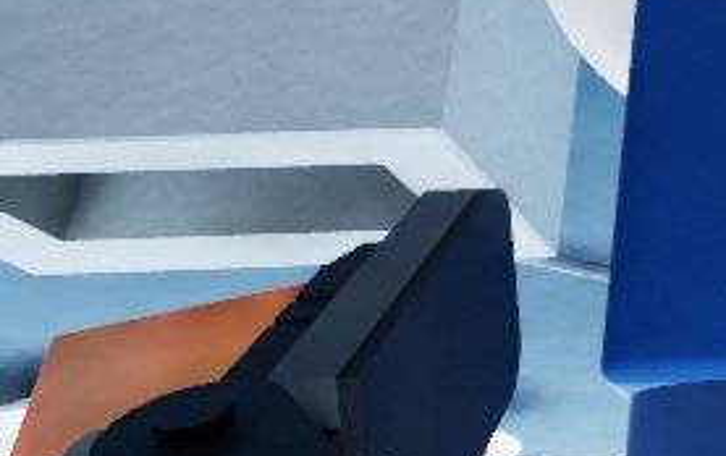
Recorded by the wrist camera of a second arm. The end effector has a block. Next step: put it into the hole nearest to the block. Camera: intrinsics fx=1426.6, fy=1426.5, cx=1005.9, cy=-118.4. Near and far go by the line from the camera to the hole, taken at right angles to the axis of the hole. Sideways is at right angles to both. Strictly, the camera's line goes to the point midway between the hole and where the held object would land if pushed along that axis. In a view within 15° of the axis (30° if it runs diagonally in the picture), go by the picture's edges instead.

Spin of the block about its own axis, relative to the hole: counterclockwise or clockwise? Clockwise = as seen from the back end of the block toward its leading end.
Counterclockwise
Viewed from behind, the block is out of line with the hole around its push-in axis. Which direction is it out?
Counterclockwise
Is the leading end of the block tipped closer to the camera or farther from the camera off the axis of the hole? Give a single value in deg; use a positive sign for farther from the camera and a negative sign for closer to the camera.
12
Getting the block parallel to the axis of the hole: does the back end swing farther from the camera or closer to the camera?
Farther
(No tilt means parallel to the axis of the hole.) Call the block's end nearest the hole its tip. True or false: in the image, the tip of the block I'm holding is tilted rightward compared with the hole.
True
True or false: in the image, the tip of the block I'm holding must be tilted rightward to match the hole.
False
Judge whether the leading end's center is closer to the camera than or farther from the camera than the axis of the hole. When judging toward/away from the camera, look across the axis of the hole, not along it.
Farther
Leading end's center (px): (285, 338)
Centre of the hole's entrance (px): (212, 204)
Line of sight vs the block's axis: 66°
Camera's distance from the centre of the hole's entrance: 27.3 cm
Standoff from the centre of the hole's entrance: 19.6 mm
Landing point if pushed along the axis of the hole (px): (309, 220)
